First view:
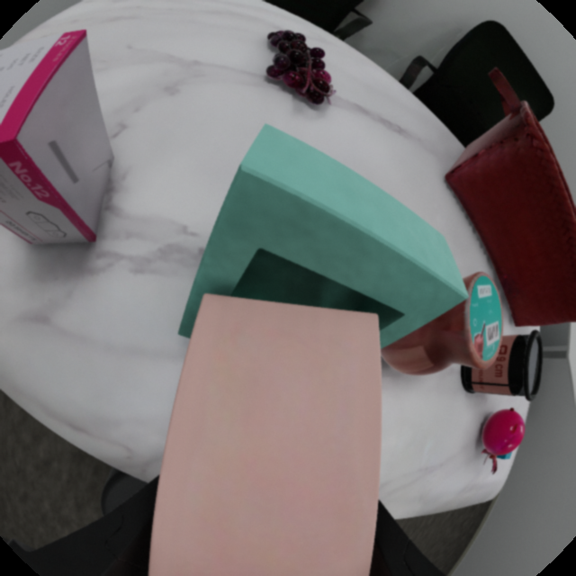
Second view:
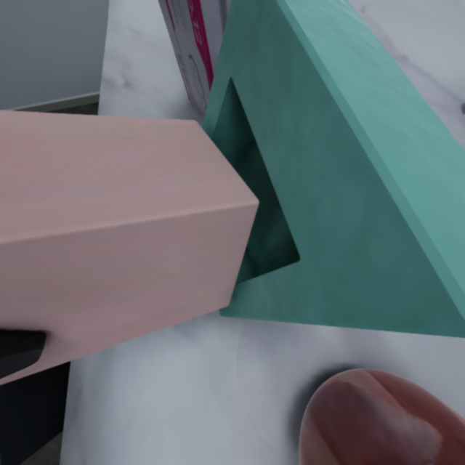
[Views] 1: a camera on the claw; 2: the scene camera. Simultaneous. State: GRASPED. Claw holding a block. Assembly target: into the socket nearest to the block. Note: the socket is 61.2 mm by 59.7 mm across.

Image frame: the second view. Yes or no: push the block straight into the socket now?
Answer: No. Tilt the block's rear end 2° up in the image and 2° towards the camera, pivoting on its leading end. Twist it 24° clockwise, as seen from its rear end. Shift the block 3 mm up in the image and 8 mm towards the camera. Then push it straight in.
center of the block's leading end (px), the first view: (287, 338)
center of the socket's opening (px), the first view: (300, 324)
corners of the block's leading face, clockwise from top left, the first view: (203, 291), (380, 312), (340, 366), (228, 353)
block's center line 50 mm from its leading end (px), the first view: (273, 460)
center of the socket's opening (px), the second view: (226, 206)
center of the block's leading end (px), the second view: (213, 215)
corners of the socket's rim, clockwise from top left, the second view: (230, 75), (303, 261), (224, 289), (197, 185)
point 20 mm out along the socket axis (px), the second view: (176, 210)
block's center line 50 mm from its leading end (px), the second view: (76, 235)
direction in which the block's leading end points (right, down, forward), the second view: [0.91, -0.18, 0.37]
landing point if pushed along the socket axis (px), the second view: (220, 214)
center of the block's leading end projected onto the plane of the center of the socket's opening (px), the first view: (288, 332)
